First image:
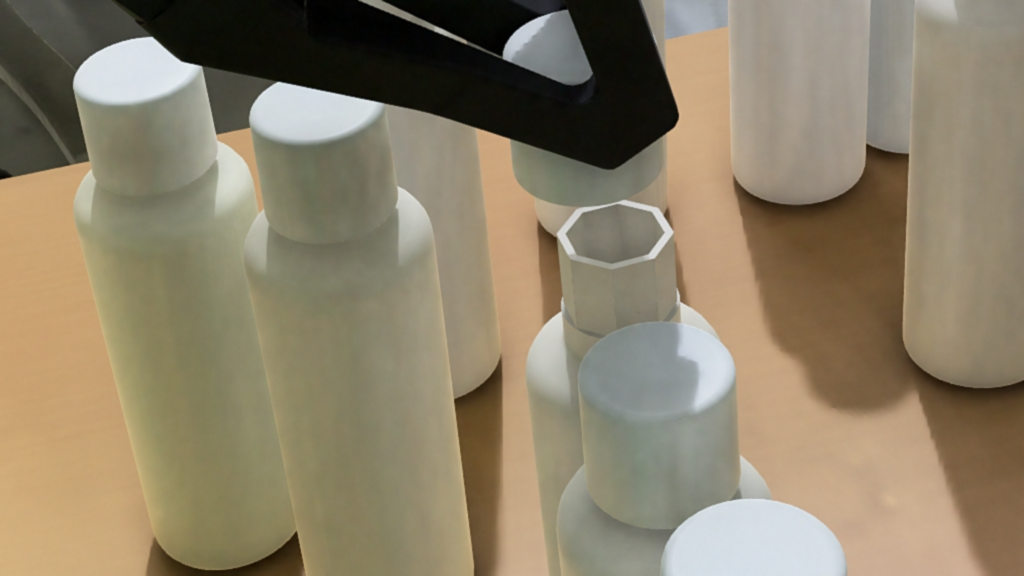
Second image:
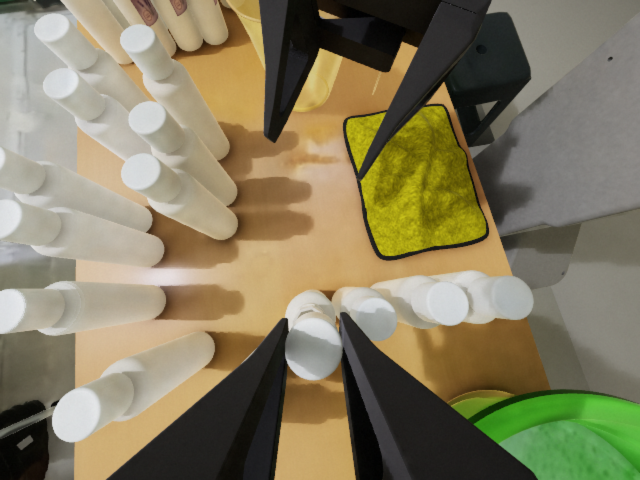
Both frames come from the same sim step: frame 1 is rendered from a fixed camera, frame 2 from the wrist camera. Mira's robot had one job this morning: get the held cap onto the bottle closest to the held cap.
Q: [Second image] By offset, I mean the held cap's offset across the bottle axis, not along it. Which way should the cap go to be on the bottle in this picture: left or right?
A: left
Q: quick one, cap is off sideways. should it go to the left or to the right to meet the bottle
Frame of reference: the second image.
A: to the left
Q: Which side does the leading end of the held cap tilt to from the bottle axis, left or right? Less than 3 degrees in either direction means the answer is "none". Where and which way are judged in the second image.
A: none
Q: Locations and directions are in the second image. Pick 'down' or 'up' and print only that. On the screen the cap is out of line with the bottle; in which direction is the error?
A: down
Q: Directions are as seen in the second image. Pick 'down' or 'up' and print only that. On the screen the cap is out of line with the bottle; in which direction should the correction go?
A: up
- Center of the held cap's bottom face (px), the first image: [588, 163]
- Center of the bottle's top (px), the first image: [615, 233]
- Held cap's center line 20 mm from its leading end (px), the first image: [580, 60]
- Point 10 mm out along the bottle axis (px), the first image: [611, 186]
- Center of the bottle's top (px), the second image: [309, 324]
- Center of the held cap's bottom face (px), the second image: [314, 337]
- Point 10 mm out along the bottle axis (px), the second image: [308, 327]
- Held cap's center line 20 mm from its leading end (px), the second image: [313, 347]
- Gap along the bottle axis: 17.1 mm
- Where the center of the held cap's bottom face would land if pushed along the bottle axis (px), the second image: [314, 330]
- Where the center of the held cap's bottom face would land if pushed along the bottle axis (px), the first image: [595, 245]
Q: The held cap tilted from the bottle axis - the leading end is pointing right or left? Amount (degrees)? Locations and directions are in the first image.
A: 0 degrees
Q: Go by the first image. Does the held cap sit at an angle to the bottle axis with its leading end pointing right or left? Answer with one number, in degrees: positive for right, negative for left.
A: 0
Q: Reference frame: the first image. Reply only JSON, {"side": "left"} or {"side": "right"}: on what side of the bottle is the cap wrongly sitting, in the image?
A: {"side": "left"}
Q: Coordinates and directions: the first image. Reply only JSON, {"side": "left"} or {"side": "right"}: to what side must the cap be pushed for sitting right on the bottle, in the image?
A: {"side": "right"}
